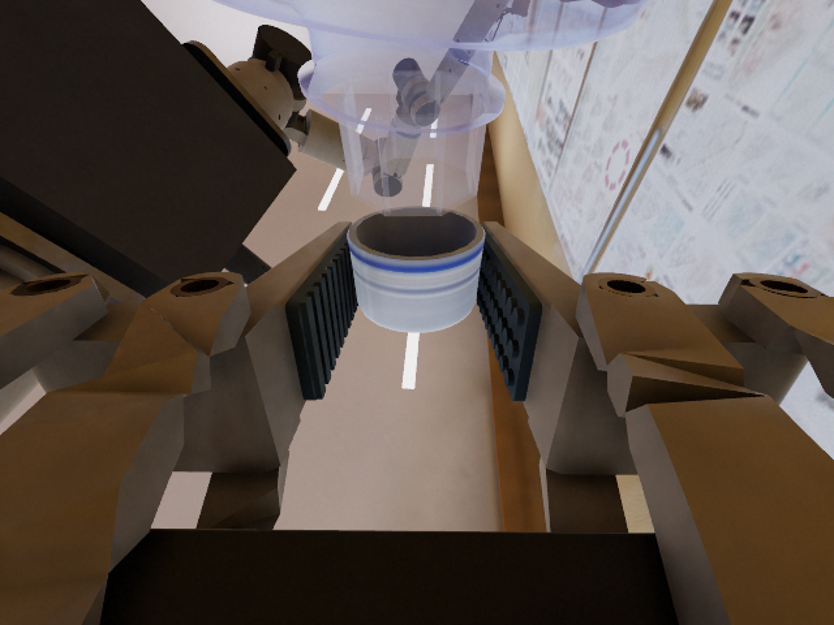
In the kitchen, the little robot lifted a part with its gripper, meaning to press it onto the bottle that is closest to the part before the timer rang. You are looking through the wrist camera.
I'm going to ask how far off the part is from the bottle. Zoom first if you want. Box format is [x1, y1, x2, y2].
[280, 100, 540, 360]
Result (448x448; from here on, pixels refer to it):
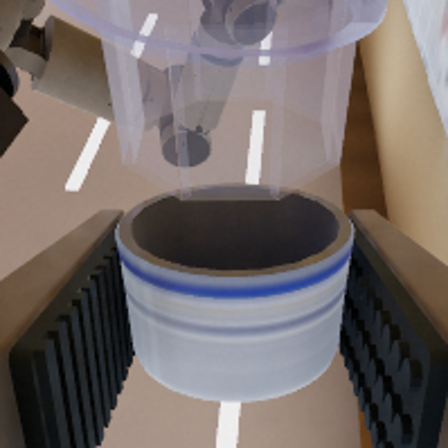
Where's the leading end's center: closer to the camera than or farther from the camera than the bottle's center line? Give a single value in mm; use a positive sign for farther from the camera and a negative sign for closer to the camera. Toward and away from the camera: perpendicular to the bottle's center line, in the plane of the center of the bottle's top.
-0.2
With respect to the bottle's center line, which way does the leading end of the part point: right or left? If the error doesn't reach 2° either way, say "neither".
neither
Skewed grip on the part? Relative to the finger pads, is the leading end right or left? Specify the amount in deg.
0°
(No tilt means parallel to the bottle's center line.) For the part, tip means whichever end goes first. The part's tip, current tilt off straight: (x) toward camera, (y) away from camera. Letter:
y
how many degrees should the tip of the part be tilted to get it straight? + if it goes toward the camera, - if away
+12°
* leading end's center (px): [234, 222]
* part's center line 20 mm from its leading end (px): [235, 338]
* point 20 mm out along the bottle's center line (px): [235, 265]
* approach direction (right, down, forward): [-0.01, -0.65, -0.76]
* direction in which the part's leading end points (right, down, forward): [-0.01, -0.80, -0.60]
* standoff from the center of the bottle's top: 12.0 mm
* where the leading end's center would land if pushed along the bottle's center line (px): [233, 143]
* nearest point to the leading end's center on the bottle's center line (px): [234, 221]
